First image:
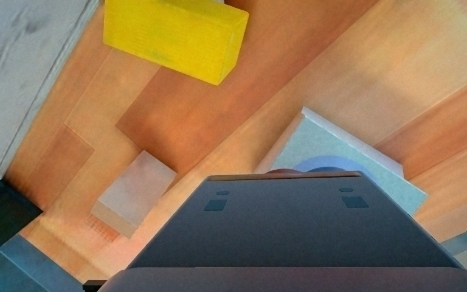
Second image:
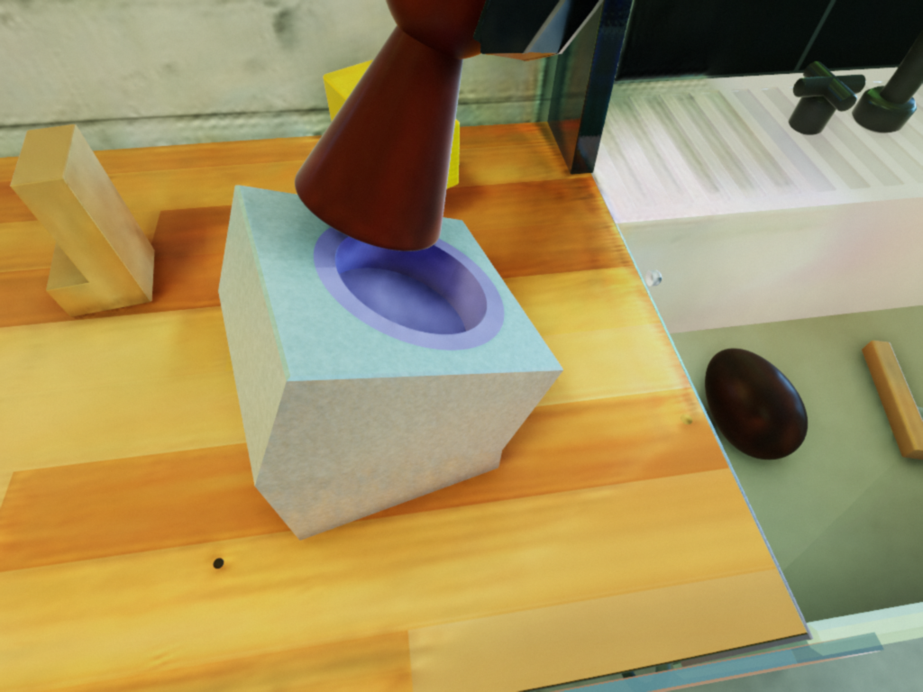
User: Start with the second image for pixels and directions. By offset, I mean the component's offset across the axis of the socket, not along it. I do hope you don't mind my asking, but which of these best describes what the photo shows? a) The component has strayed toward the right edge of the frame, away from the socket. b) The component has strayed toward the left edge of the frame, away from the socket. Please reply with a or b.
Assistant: b
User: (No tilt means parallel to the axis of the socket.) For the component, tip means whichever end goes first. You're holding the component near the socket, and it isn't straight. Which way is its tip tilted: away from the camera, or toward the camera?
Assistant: toward
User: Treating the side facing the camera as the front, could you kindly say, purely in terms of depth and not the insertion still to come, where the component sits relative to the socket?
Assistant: Behind it
